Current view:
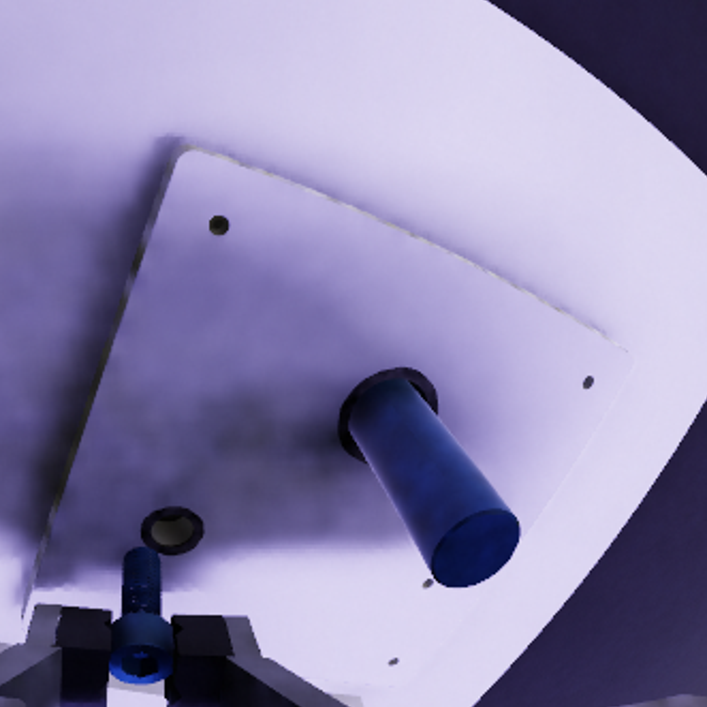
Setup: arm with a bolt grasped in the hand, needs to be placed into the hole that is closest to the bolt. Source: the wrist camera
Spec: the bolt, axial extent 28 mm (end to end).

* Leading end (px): (142, 560)
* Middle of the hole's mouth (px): (172, 531)
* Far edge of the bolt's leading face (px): (143, 574)
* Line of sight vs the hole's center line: 40 deg
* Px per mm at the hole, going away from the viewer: 3.7
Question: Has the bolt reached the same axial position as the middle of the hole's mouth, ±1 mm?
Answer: Yes
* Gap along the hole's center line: 1 mm
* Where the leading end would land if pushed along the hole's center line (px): (141, 558)
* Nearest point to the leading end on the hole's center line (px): (172, 533)
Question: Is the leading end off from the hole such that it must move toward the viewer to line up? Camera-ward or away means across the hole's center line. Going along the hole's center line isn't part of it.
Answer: Yes
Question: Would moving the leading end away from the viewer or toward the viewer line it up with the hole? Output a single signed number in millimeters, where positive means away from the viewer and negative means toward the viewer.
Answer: -7
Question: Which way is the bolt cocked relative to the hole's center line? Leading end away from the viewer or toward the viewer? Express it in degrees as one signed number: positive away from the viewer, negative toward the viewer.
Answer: -1
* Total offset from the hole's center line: 10 mm
